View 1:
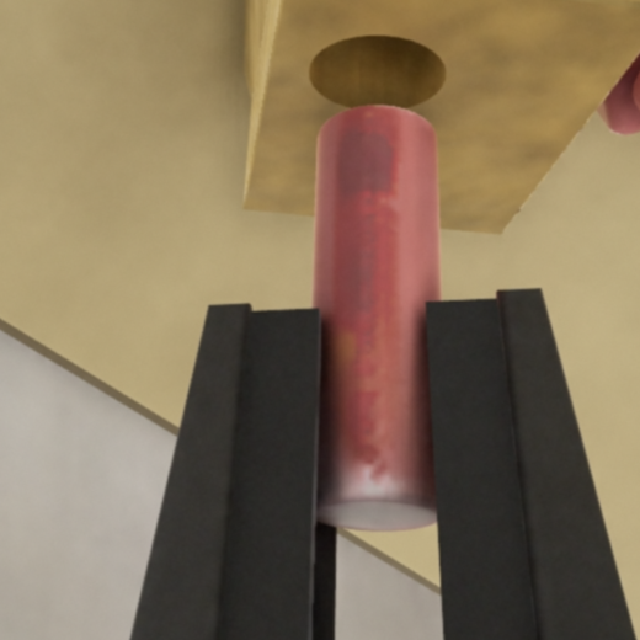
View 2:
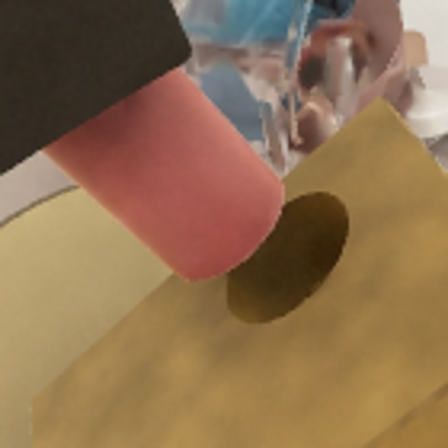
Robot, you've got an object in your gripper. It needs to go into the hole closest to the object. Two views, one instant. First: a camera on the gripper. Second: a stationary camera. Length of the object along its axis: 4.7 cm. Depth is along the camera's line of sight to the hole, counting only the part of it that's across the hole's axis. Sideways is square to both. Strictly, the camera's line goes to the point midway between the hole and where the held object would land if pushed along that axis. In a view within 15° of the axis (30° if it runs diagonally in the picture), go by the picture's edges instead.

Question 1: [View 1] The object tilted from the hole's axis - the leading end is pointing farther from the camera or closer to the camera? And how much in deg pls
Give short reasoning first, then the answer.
Leading end at (376, 131)
30 mm back along its center line: (377, 358)
If it were straight, that would be at (371, 365)
The difference has a component of 6.2 px closer to the camera
At about 2.6 px/mm, that's 6.2 / 2.6 = 2.4 mm
Its tail end leans asin(2.4 / 30) = 5° that way, so its leading end points farther from the camera
So: 5 deg farther

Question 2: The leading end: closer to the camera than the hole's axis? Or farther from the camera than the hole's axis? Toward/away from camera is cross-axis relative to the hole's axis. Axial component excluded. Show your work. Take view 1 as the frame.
View 1: leading end at (376, 131), hole at (377, 75)
View 2: leading end at (233, 231), hole at (284, 256)
Let g be the gap along the axis, d the offset away from view 1's camera, and s the offset to the right in view 1
s ≈ 0.1 mm
In view 1 it looks 7.0 mm out along the axis: 0.85 g + 0.53 d = 7.0
In view 2 it looks 1.7 mm across the axis (down is positive): 1.0 d + 0.09 s = 1.7
Solving: g = 7.2 mm, d = 1.7 mm
So: farther

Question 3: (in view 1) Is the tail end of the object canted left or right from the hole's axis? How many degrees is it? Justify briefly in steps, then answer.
Leading end at (376, 131)
30 mm back along its center line: (377, 358)
If it were straight, that would be at (371, 365)
The difference has a component of 5.3 px right
At about 9.02 px/mm, that's 5.3 / 9.02 = 0.6 mm
Its tail end leans asin(0.6 / 30) = 1° that way, so its leading end points left
So: 1 deg right

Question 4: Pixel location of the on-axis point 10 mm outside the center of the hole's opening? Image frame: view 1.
(375, 145)

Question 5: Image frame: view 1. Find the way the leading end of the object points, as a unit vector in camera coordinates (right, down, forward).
[0.04, -0.86, 0.51]

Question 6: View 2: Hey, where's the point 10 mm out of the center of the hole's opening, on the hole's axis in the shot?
(226, 204)

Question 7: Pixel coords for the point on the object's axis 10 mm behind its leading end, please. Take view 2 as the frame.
(176, 171)

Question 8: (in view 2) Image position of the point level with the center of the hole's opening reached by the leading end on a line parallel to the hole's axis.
(275, 267)

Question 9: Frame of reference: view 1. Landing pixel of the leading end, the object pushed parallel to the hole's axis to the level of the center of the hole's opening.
(377, 82)

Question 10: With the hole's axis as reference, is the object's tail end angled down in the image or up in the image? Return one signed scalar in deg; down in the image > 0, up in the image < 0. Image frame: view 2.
-4

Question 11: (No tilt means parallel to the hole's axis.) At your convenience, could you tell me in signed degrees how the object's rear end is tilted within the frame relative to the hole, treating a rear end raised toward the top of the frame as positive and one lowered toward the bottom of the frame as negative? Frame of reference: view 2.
+4°

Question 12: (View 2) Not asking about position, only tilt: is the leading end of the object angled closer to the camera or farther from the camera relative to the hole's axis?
farther
